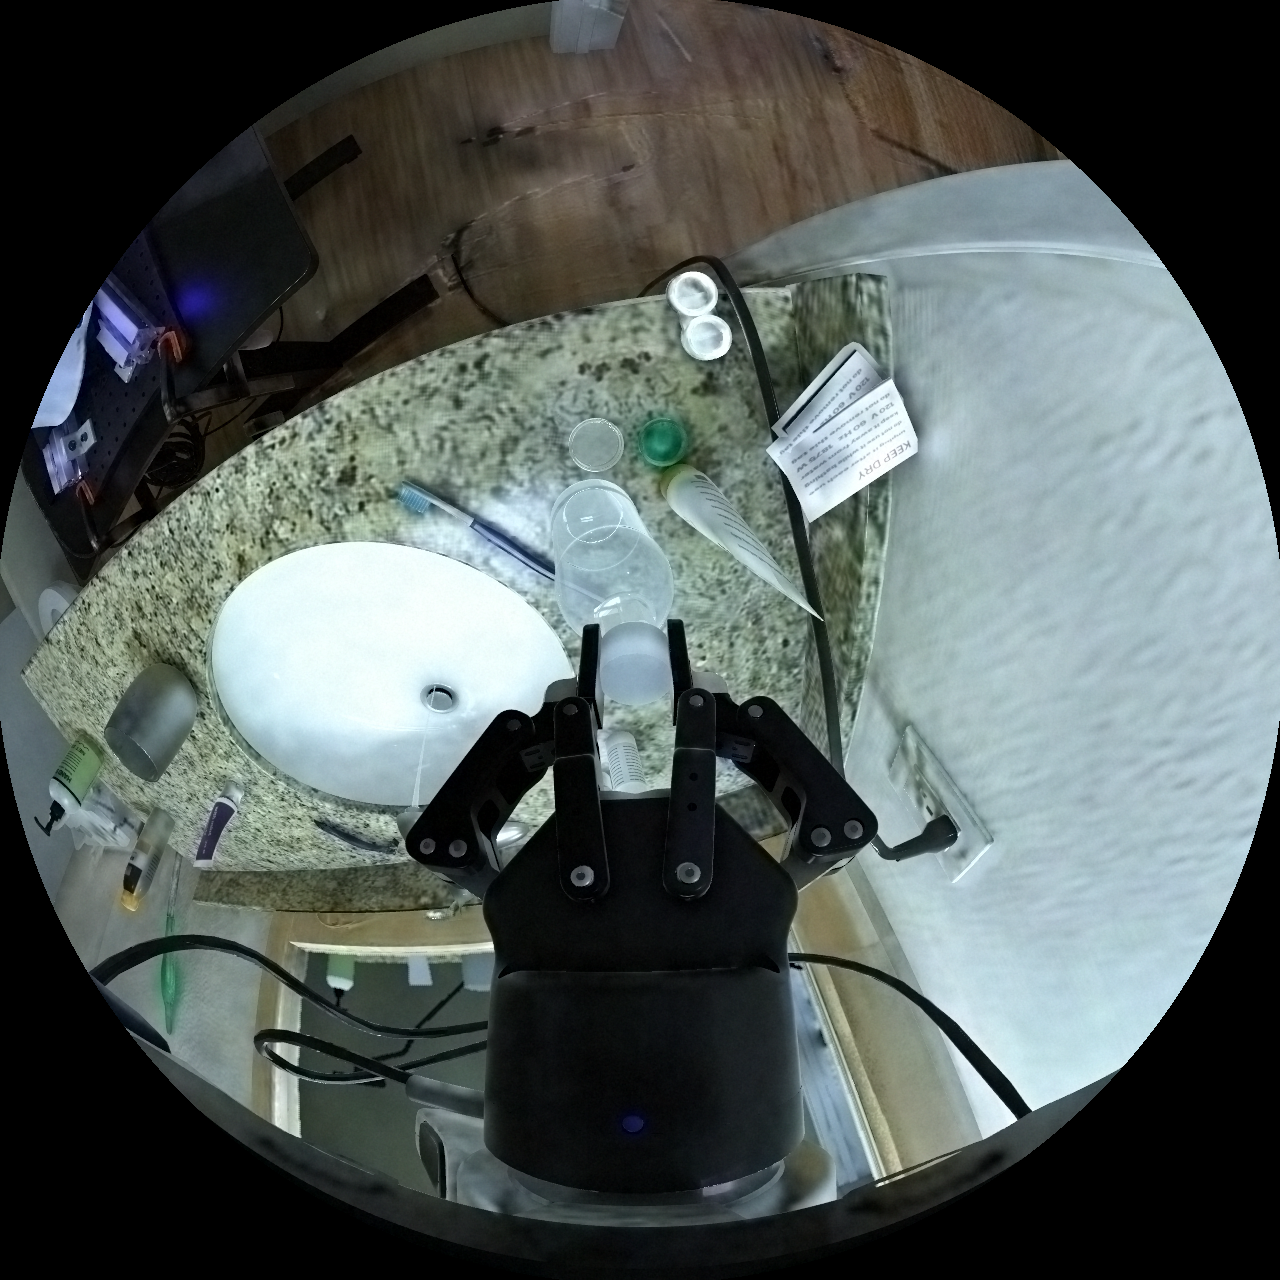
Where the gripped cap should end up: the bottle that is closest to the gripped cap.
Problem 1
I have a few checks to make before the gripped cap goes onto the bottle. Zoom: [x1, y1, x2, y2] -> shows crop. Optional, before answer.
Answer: [560, 580, 680, 700]
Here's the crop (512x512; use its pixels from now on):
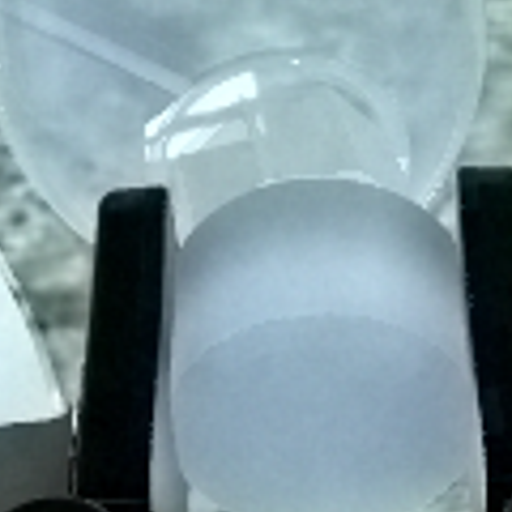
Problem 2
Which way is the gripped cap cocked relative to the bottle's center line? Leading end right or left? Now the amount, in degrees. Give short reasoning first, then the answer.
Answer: Leading end at [319, 296]
10 mm back along its center line: [320, 368]
If it were straight, that would be at [338, 361]
The difference has a component of 19.3 px left
At about 10.97 px/mm, that's 19.3 / 10.97 = 1.8 mm
Its rear end leans asin(1.8 / 10) = 10° that way, so its leading end points right
Answer: Right, 10 degrees
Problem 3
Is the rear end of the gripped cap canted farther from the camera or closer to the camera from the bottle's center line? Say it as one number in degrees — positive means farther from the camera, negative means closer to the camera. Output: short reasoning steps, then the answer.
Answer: If it were straight, the gripped cap would be seen about 38° from end-on
It's seen about 41° from end-on
Its rear end leans 41 - 38 = 3° farther from the camera, so its leading end points closer to the camera
Answer: 3
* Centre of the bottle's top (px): [311, 270]
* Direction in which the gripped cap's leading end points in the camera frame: [-0.03, -0.64, 0.77]
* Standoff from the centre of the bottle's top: 4.3 mm
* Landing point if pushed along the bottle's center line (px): [311, 270]
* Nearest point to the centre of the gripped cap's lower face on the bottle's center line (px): [319, 296]
